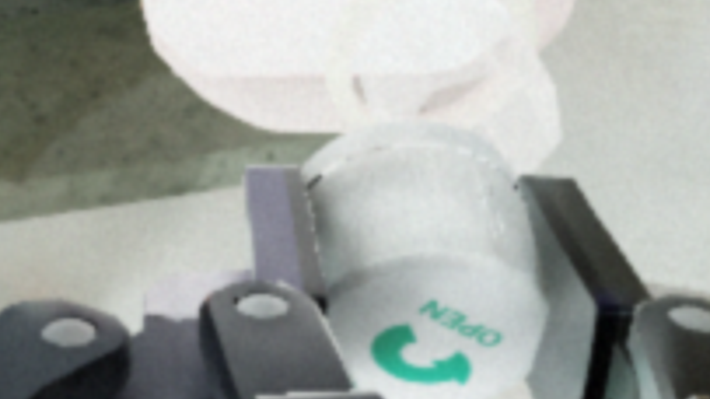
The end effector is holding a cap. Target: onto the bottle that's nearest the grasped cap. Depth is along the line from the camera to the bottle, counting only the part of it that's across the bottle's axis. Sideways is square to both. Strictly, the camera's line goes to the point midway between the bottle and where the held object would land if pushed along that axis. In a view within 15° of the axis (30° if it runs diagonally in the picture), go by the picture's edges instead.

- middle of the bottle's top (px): (475, 139)
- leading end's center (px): (399, 208)
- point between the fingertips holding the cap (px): (399, 240)
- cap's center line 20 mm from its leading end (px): (416, 322)
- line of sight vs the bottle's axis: 43.2 degrees
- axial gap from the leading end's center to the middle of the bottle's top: 9.6 mm
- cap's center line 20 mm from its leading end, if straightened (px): (439, 318)
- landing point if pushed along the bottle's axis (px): (382, 162)
